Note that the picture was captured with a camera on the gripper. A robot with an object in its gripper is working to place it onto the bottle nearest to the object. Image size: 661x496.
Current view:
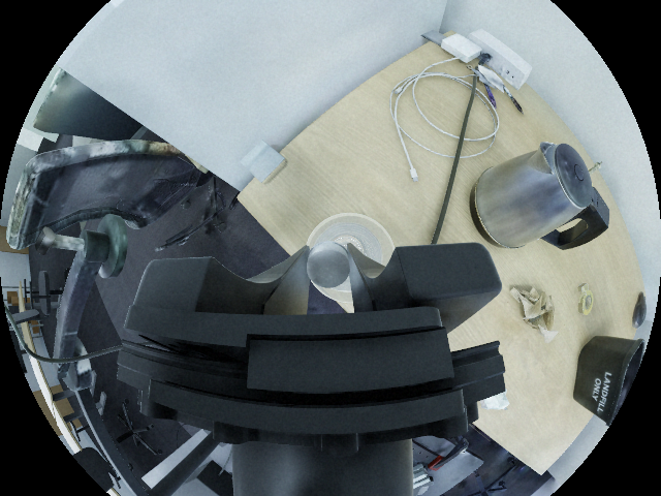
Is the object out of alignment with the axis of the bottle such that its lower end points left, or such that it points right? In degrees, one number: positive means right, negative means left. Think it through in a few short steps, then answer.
Lower end at (328, 261)
10 mm back along its center line: (328, 268)
If it were straight, that would be at (326, 261)
The difference has a component of 1.3 px right
At about 1.64 px/mm, that's 1.3 / 1.64 = 0.8 mm
Its rear end leans asin(0.8 / 10) = 5° that way, so its lower end points left
=> -5
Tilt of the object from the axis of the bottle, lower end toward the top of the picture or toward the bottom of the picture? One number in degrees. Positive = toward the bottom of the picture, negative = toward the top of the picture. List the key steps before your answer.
Lower end at (328, 261)
10 mm back along its center line: (328, 268)
If it were straight, that would be at (326, 261)
The difference has a component of 7.1 px toward the bottom of the picture
At about 1.65 px/mm, that's 7.1 / 1.65 = 4.3 mm
Its rear end leans asin(4.3 / 10) = 25° that way, so its lower end points toward the top of the picture
=> -25
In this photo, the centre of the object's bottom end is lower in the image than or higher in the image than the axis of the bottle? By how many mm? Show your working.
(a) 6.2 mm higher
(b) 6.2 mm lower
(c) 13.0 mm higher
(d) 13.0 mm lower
Lower end at (328, 261), bottle at (345, 252)
Gap along the axis ≈ 8.4 mm
Pushed straight on, it lands at (330, 262)
Its miss has a component of 9.0 px toward the bottom of the picture
Scale that way ≈ 1.46 px/mm
Offset = 9.0 / 1.46 = 6.2 mm
=> b
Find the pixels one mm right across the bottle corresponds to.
1.5
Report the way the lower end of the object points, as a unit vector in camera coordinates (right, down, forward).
[0.02, -0.35, 0.94]
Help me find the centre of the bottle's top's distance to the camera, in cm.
15.6 cm
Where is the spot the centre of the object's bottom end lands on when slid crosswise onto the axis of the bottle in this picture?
(344, 252)
